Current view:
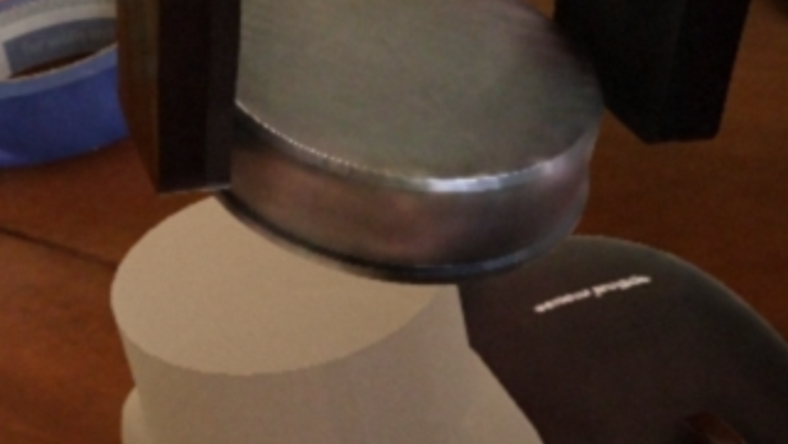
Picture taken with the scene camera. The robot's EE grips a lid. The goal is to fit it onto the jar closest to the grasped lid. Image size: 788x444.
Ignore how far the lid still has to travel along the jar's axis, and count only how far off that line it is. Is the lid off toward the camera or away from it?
away
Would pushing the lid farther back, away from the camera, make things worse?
Yes
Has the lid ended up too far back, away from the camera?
Yes
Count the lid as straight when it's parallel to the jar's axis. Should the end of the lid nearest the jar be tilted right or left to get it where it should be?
right
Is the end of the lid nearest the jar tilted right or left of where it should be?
left
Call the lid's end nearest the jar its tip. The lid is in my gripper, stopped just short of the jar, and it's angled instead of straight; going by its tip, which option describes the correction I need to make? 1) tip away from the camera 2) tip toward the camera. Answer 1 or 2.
2
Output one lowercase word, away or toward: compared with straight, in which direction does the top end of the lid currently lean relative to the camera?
toward
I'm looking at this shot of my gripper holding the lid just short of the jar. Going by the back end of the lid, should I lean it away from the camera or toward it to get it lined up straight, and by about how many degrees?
Away from the camera, 12.3°
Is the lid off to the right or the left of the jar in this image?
The right
